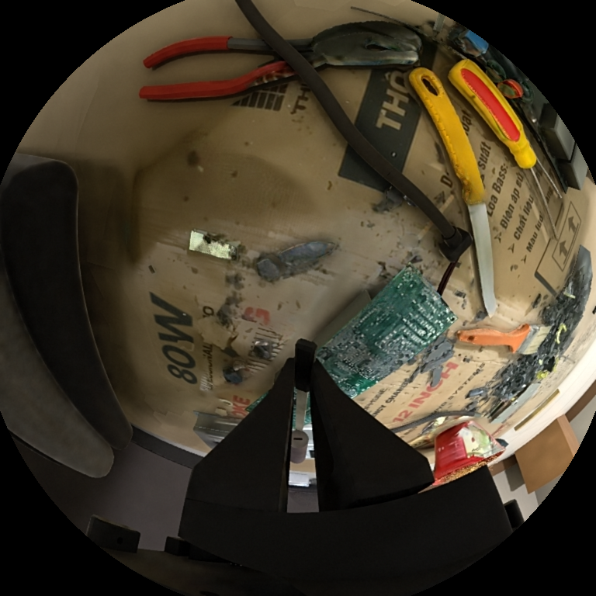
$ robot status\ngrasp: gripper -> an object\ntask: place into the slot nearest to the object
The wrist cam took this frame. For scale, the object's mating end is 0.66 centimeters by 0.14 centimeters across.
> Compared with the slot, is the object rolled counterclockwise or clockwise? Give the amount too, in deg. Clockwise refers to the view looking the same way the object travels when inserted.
Hard to tell from this view: somewhere between 32° clockwise and 2° counterclockwise. A closer look or another angle would help.
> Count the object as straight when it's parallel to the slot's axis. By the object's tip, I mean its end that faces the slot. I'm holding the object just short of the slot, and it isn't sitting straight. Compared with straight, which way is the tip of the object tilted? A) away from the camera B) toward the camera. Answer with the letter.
A
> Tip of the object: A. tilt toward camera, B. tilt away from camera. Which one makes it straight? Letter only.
A
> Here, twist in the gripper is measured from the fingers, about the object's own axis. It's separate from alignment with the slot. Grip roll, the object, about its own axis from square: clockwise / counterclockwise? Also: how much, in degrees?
Can't tell exactly from this view: somewhere between 31° clockwise and 3° counterclockwise. I'd look again from closer, or from another side.
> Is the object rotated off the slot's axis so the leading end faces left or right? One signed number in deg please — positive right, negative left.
0
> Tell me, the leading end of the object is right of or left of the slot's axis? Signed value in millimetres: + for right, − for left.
0.4
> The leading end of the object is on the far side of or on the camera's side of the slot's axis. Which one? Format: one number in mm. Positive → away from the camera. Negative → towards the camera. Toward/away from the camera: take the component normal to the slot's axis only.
7.3
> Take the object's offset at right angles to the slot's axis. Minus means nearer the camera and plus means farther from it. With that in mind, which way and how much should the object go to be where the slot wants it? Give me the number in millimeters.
-7.3 mm
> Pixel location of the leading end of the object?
(299, 430)
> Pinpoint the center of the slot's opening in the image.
(298, 438)
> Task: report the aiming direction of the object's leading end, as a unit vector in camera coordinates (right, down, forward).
[-0.02, 0.80, 0.60]
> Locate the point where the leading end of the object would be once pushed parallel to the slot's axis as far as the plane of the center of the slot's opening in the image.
(299, 431)
